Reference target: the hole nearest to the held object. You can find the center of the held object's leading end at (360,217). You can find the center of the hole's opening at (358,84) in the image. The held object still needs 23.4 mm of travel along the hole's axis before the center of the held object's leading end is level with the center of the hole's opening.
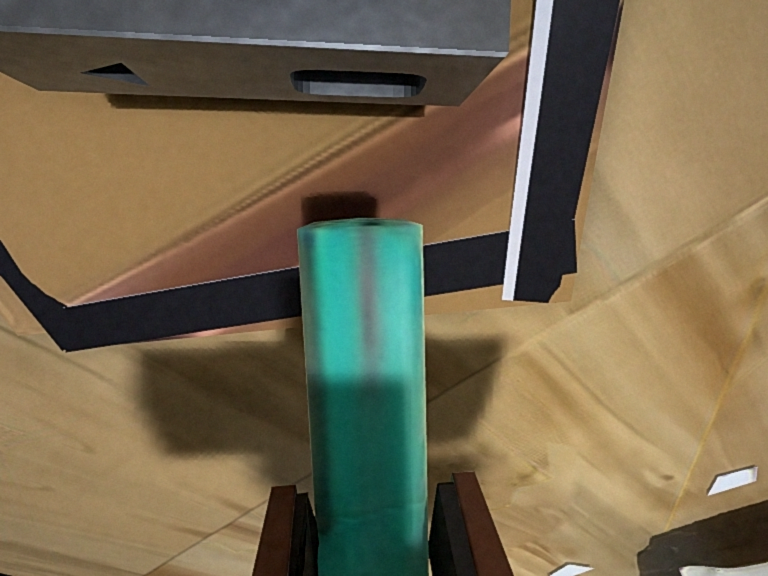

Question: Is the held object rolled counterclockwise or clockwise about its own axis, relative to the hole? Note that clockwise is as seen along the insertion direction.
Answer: counterclockwise
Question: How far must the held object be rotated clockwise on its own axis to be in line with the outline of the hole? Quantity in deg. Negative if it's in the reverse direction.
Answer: 6
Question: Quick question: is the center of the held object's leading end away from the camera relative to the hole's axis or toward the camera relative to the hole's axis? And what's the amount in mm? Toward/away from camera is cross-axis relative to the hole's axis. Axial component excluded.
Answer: toward, 0.3 mm
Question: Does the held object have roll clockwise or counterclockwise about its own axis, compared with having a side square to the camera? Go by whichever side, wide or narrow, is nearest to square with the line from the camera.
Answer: counterclockwise
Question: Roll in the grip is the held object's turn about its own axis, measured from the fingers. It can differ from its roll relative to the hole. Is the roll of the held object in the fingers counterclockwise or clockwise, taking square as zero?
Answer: counterclockwise
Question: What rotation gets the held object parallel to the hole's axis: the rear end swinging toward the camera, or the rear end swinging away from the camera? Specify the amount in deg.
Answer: toward, 1°
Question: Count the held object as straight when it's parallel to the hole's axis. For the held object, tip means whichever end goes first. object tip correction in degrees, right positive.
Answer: 2
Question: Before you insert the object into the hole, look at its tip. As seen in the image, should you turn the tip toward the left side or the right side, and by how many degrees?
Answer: The right side, 2 degrees
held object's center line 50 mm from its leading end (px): (370,469)
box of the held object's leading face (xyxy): [296, 215, 421, 220]
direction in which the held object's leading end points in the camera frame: [-0.03, -0.99, -0.15]
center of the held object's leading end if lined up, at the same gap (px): (359,218)
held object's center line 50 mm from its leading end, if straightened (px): (361,472)
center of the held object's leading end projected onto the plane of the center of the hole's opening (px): (359,84)
